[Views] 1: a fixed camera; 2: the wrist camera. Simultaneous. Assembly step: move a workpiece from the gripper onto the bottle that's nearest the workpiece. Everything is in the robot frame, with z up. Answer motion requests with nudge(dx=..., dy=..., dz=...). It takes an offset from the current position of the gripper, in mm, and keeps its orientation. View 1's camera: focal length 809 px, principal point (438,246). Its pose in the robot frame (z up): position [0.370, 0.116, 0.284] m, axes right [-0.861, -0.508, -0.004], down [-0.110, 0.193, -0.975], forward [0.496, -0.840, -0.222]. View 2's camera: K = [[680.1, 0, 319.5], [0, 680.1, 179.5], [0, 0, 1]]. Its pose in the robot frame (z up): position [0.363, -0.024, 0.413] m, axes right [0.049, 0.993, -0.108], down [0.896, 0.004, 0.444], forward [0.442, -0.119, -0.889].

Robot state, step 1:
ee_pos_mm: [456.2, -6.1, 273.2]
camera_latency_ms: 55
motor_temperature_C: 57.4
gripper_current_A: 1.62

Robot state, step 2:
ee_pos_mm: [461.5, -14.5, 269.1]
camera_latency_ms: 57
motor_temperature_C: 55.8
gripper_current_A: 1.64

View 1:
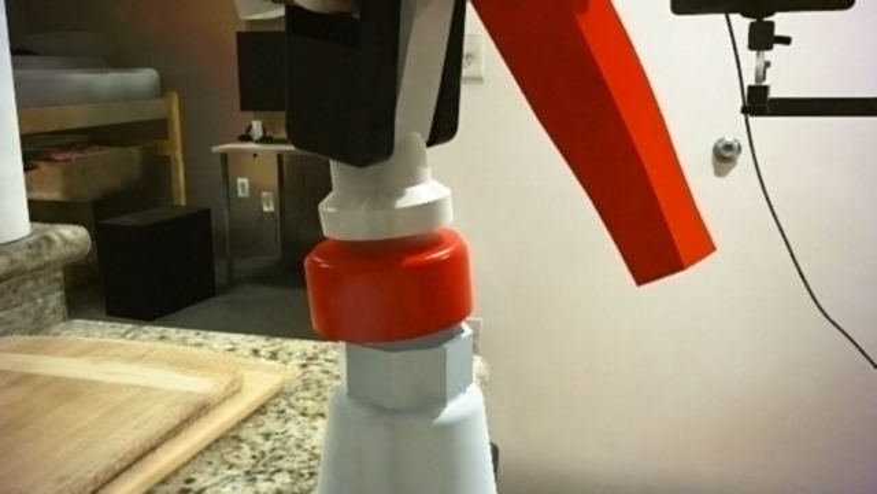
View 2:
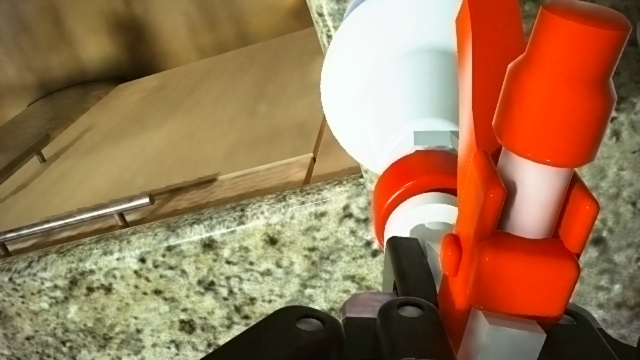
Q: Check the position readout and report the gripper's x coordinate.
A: 461.5 mm
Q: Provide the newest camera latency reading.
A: 57 ms
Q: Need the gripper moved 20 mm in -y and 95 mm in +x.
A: nudge(dx=95.0, dy=-20.0, dz=0.0)
